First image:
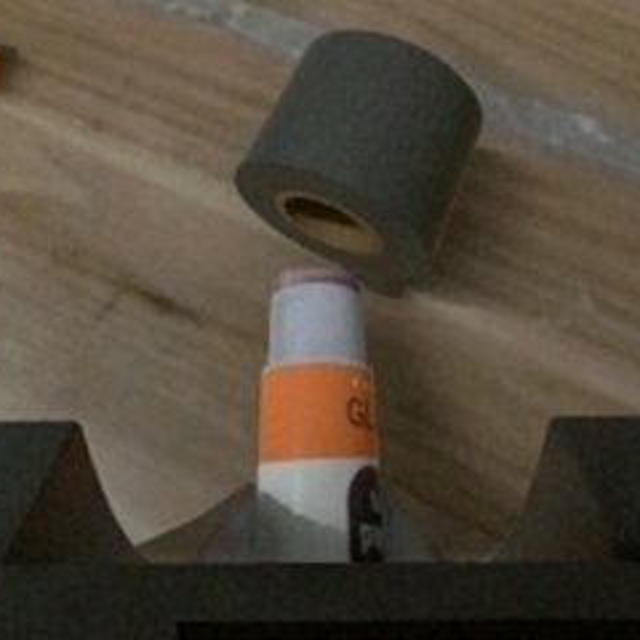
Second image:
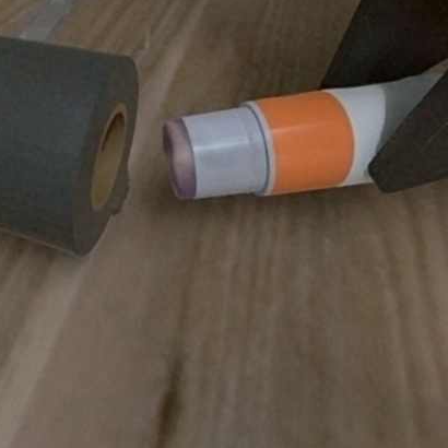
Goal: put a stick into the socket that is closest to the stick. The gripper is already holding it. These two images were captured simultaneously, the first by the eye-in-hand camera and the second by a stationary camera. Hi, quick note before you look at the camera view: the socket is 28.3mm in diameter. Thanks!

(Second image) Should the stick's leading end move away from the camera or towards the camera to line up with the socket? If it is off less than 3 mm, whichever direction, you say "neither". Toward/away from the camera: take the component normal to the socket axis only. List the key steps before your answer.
The second image: leading end at (166, 160), socket at (110, 157)
The first image: leading end at (315, 279), socket at (327, 224)
Let g be the gap along the axis, d the offset away from the second image's camera, and s the offset downward in the second image
s ≈ -3.0 mm
In the second image it looks 16.2 mm out along the axis: 0.98 g + 0.22 d = 16.2
In the first image it looks 3.4 mm across the axis (right is positive): 0.79 d - 0.62 s = 3.4
Solving: g = 16.1 mm, d = 1.9 mm
So: neither
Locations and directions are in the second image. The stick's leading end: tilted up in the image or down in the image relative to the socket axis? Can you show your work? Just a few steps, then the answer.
Leading end at (166, 160)
50 mm back along its center line: (345, 135)
If it were straight, that would be at (362, 207)
The difference has a component of 69.5 px up in the image
At about 3.71 px/mm, that's 69.5 / 3.71 = 18.7 mm
Its back end leans asin(18.7 / 50) = 22° that way, so its leading end points down in the image
So: Down
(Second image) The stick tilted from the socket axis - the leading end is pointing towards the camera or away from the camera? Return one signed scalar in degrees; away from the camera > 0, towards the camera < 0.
-14
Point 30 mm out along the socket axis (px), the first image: (281, 322)
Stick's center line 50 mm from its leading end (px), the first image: (318, 493)
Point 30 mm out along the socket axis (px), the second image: (212, 182)
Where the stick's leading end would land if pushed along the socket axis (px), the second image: (114, 148)
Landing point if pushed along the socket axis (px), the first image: (339, 228)
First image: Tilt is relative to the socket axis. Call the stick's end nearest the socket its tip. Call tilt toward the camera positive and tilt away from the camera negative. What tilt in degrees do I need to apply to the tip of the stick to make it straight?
+10°
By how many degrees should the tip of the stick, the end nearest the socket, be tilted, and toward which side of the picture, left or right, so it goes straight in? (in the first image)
24° to the right
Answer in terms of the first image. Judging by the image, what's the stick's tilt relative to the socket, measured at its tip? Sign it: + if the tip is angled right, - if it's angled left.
-24°
